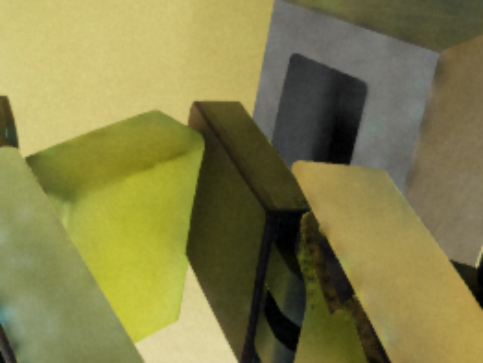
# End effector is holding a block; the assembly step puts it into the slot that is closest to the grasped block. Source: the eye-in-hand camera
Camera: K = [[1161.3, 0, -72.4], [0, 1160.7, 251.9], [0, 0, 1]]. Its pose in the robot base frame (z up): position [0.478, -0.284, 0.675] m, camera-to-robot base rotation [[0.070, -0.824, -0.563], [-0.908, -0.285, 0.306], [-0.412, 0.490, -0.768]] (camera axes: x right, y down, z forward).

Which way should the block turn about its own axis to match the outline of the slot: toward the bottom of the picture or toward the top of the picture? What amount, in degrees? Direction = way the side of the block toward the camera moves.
2° up
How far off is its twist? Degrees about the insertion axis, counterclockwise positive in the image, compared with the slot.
-2
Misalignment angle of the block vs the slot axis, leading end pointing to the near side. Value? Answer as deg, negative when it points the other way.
+1
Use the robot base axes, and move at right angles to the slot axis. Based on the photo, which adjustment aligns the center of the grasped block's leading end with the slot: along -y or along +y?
-y
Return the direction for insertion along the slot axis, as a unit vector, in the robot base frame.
[0.00, -0.46, -0.89]
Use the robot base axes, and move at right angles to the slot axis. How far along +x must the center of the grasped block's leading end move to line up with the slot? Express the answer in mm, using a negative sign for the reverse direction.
+3.1
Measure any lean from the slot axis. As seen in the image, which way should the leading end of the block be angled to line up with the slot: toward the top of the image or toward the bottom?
bottom
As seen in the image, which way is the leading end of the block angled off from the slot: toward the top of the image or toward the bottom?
top
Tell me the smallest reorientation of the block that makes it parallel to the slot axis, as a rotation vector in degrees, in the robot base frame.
[0, 2, -1]
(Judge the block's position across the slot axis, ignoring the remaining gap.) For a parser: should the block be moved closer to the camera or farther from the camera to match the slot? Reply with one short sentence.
It should be moved closer to the camera.
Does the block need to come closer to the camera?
Yes.
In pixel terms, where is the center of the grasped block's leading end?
(169, 215)
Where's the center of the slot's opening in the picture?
(305, 170)
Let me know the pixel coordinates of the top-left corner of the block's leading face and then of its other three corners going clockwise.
(154, 104), (217, 135), (183, 320), (127, 284)
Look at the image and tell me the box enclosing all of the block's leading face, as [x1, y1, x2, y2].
[127, 104, 217, 320]
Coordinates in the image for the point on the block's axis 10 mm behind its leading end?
(122, 237)
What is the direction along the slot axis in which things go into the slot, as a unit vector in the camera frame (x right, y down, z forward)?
[0.78, -0.31, 0.54]
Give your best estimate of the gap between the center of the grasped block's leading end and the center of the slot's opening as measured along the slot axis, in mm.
24.5
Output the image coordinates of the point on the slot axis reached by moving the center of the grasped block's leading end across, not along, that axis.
(203, 215)
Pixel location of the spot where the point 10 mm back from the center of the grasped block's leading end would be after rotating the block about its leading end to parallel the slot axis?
(123, 235)
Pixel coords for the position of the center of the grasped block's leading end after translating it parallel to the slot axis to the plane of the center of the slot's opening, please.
(271, 171)
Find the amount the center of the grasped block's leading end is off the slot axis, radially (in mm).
6.5
